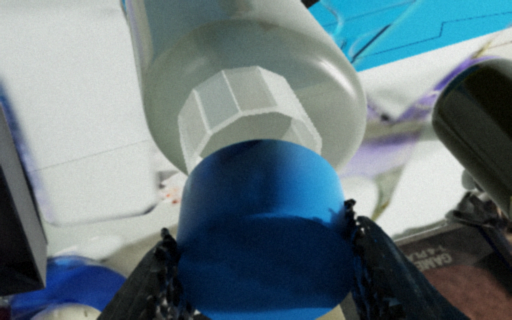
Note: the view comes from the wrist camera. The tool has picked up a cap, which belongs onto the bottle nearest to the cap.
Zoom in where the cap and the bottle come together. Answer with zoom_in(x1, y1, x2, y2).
zoom_in(150, 40, 420, 310)
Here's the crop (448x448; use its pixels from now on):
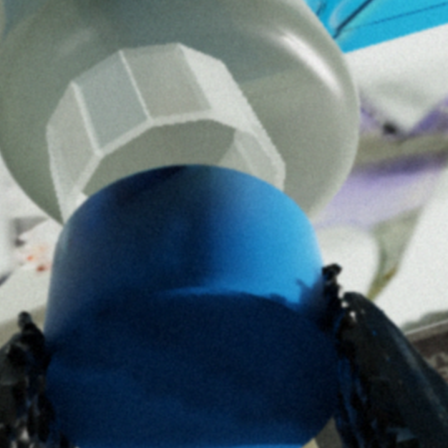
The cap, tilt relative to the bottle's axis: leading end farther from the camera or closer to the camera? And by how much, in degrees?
7° farther
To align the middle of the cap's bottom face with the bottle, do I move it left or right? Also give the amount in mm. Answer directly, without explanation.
2.4 mm right
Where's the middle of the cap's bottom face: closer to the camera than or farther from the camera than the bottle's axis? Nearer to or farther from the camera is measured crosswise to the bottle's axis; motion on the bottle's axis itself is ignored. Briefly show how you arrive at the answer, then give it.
Leading end at [187, 273], bottle at [178, 206]
Gap along the axis ≈ 6.0 mm
Pushed straight on, it lands at [175, 244]
Its miss has a component of 34.9 px farther from the camera
Scale that way ≈ 4.88 px/mm
Offset = 34.9 / 4.88 = 7.2 mm
So: farther
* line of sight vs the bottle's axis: 44°
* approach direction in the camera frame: [-0.26, -0.63, 0.73]
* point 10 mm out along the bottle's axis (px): [198, 254]
